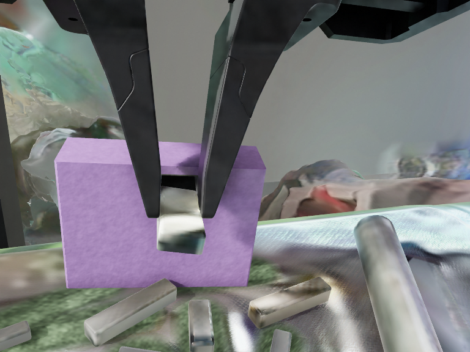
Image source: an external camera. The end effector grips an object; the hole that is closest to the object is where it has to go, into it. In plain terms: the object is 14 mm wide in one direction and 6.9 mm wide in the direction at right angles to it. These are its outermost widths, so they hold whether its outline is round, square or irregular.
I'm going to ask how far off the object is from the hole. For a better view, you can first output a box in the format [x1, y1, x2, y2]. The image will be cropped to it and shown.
[110, 140, 250, 280]
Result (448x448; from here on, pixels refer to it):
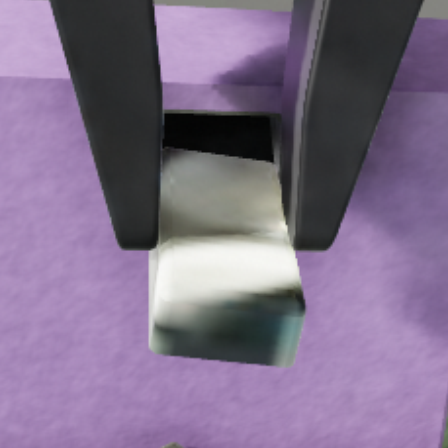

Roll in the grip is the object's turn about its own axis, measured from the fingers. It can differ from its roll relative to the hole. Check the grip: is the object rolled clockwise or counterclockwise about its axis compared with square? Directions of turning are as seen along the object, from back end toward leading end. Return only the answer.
clockwise

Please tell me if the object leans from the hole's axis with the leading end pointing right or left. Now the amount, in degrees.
left, 2°

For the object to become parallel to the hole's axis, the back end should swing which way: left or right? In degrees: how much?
left, 2°

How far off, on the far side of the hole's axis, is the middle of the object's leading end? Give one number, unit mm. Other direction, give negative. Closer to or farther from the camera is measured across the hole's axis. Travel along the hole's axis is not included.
-1.5

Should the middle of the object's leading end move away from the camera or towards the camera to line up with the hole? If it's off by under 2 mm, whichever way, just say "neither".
neither

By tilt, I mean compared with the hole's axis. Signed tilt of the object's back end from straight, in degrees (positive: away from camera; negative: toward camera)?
-5°

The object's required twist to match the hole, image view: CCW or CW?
CCW

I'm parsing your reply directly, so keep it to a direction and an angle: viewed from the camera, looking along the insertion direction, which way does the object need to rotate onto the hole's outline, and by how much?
counterclockwise 8°

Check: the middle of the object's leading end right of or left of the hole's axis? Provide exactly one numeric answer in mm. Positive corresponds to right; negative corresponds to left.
0.3
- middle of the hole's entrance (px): (210, 150)
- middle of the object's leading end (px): (213, 178)
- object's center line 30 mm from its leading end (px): (228, 312)
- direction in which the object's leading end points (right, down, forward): [-0.17, -0.39, 0.91]
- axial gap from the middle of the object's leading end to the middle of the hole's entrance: 9.2 mm
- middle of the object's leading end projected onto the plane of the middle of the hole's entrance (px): (212, 140)
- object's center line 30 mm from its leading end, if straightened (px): (218, 334)
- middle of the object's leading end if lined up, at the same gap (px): (211, 189)
